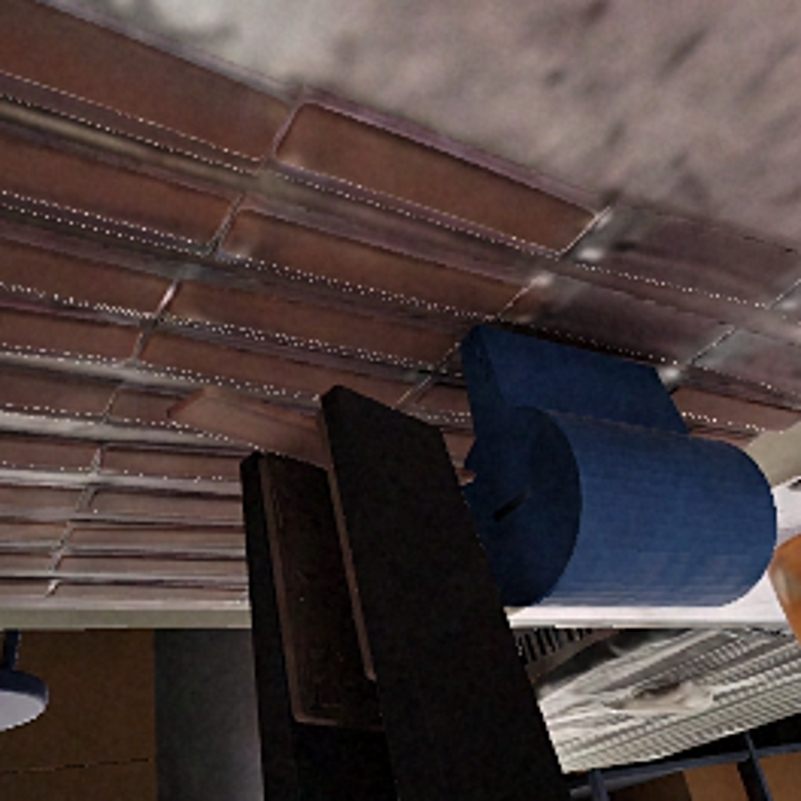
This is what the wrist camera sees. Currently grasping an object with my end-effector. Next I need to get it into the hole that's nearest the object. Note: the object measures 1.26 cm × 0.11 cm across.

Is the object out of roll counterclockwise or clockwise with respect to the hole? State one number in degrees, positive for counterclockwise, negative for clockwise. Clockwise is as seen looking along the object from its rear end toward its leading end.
-5

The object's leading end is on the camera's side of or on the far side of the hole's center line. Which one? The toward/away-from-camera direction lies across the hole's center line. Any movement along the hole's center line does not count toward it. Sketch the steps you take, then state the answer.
Leading end at [456, 486], hole at [512, 505]
Gap along the axis ≈ 12.3 mm
Pushed straight in, it lands at [502, 491]
Its miss has a component of 10.5 px away from the camera
Scale that way ≈ 2.97 px/mm
Offset = 10.5 / 2.97 = 3.5 mm
So: Far side

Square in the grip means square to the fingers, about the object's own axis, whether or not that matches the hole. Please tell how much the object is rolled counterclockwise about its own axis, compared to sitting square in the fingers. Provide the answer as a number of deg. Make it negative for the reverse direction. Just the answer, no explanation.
-9

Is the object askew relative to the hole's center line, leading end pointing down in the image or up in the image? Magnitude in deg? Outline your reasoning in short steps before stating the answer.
Leading end at [456, 486]
50 mm back along its center line: [261, 426]
If it were straight, that would be at [217, 463]
The difference has a component of 38.4 px up in the image
At about 6.06 px/mm, that's 38.4 / 6.06 = 6.3 mm
Its rear end leans asin(6.3 / 50) = 7° that way, so its leading end points down in the image
So: Down, 7°

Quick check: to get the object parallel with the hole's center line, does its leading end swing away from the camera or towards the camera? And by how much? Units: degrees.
Towards, 15°

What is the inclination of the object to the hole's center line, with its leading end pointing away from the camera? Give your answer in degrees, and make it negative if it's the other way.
15

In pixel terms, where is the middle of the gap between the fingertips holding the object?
[343, 449]

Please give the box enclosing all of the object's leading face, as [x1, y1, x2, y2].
[434, 474, 478, 497]

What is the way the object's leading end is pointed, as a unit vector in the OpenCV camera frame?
[0.63, 0.27, 0.73]
